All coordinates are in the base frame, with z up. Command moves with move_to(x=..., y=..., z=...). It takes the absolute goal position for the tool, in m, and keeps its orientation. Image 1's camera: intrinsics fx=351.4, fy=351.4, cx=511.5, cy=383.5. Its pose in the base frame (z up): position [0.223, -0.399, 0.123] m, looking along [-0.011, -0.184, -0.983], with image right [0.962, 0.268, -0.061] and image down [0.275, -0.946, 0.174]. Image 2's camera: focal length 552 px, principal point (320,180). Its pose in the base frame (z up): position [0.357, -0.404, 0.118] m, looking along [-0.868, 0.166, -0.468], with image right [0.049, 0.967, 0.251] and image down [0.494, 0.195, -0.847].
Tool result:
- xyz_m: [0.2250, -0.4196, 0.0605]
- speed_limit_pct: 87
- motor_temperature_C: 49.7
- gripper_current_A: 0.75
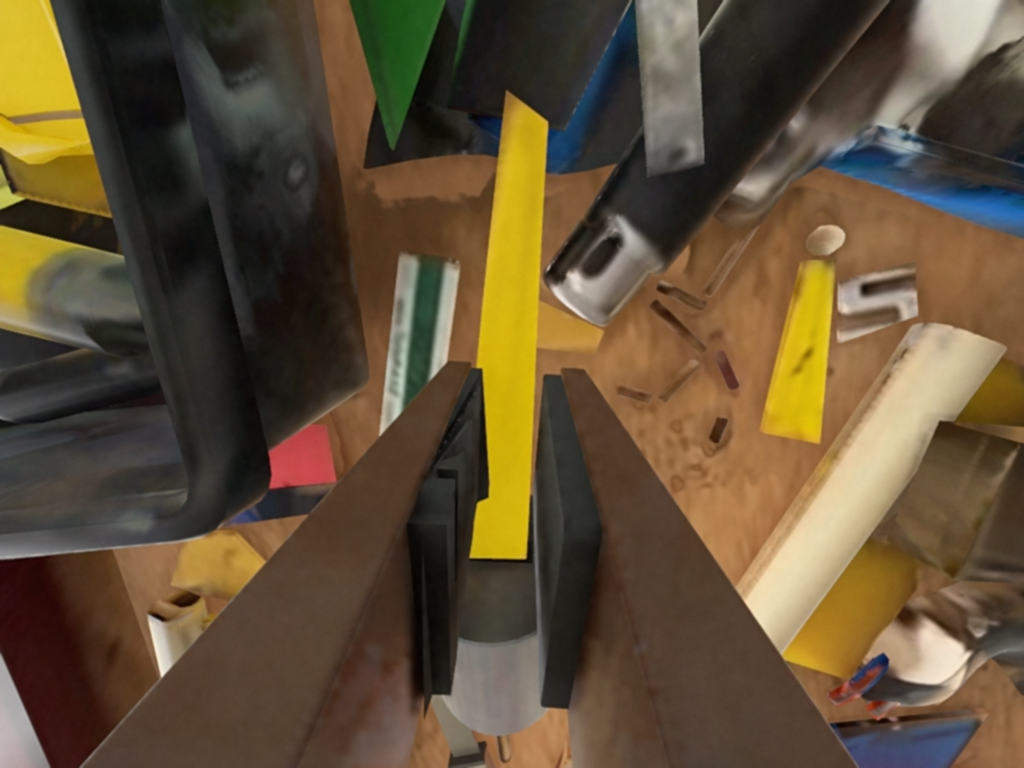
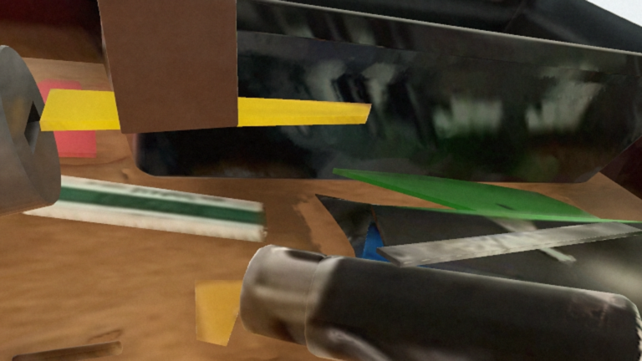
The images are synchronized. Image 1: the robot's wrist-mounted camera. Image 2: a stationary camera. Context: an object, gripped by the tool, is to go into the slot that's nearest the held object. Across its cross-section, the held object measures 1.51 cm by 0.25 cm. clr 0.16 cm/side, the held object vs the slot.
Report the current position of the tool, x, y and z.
[0.2250, -0.4196, 0.0605]
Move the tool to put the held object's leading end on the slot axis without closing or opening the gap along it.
move_to(x=0.2247, y=-0.4183, z=0.0569)
